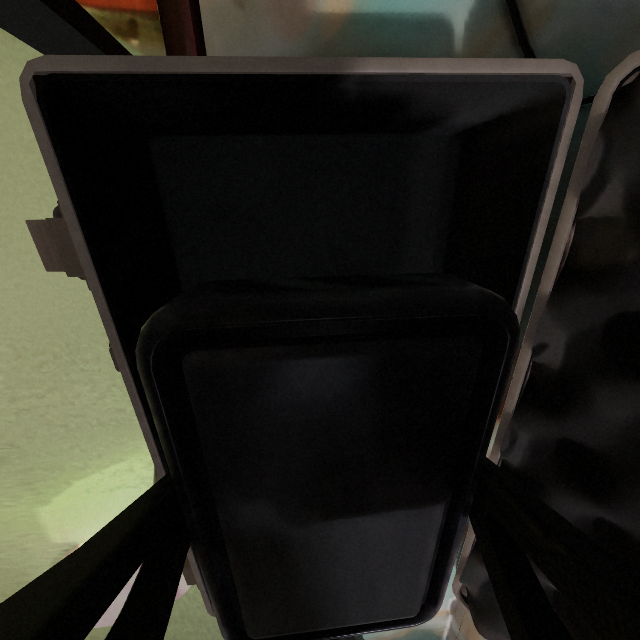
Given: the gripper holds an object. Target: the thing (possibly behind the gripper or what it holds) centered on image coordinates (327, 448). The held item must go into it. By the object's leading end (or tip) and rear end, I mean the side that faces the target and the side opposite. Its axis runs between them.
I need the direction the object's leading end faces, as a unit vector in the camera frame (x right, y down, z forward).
[-0.09, -0.37, 0.92]
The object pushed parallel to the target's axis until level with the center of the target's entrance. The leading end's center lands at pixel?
(324, 435)
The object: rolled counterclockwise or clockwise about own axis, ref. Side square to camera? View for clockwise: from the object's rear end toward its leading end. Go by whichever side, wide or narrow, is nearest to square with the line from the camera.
Clockwise
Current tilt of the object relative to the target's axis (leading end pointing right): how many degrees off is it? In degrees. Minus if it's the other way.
-1
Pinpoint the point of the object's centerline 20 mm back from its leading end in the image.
(337, 528)
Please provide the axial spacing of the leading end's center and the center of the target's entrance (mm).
17 mm
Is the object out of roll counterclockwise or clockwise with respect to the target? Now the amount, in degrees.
Clockwise, 1 deg
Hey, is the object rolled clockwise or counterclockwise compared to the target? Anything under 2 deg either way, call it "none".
none
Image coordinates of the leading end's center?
(329, 469)
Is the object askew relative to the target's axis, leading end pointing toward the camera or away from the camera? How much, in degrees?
0 deg
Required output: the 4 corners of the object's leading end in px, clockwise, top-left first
(157, 282), (483, 270), (419, 568), (234, 591)
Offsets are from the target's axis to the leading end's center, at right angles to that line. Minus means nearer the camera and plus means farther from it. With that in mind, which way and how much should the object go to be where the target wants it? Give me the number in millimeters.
+8 mm
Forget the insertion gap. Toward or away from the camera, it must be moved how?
Away from the camera
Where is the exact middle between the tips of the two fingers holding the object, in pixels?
(332, 466)
